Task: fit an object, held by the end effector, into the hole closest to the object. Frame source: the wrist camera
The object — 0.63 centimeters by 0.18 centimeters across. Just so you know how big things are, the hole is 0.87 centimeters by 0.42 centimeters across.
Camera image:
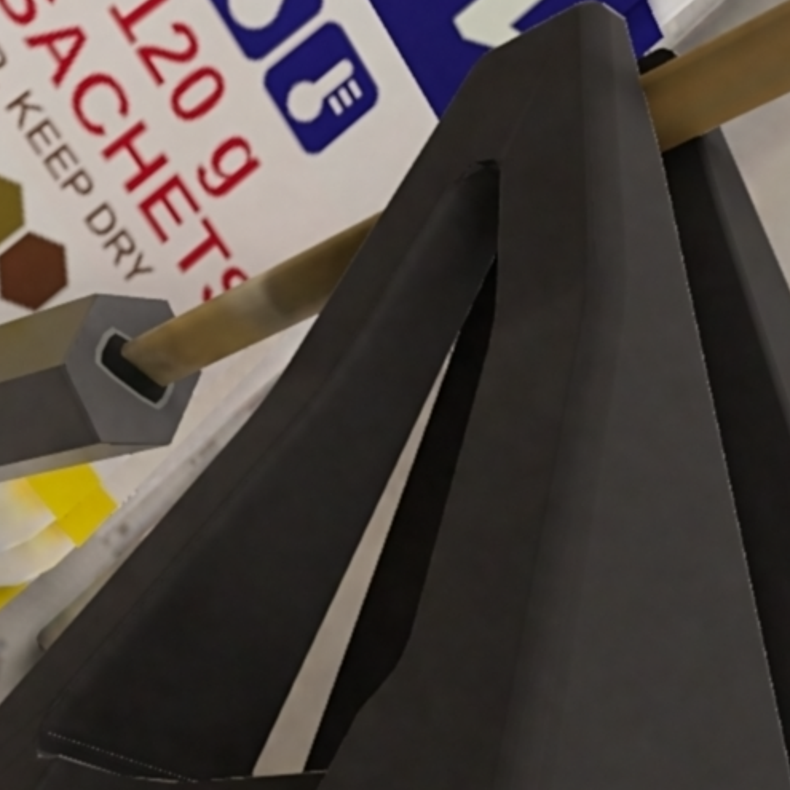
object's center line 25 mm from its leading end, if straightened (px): [305, 320]
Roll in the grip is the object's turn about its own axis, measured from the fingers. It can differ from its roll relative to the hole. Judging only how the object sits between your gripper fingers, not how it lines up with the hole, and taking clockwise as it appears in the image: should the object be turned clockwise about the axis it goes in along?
No
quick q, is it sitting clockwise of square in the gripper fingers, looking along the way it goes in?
yes
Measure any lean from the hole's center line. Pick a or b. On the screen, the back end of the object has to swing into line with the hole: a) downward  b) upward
a
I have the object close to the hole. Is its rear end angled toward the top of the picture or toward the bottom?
Top
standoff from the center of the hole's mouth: 1.1 mm
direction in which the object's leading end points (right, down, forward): [-0.63, 0.39, 0.67]
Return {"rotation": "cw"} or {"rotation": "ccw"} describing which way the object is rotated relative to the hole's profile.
{"rotation": "cw"}
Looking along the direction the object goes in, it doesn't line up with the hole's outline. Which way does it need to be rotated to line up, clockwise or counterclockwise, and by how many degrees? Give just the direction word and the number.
counterclockwise 5
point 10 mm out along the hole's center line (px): [195, 352]
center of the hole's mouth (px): [135, 368]
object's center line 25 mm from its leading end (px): [284, 296]
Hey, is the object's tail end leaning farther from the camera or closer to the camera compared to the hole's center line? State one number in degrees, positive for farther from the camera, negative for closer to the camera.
-4
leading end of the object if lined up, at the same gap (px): [141, 366]
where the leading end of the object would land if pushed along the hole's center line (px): [139, 366]
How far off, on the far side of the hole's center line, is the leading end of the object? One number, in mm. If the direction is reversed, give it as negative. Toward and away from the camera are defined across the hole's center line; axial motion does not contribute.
0.6
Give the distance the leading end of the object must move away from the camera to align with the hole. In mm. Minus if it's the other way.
-0.6
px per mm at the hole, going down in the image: 9.7
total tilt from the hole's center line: 7°
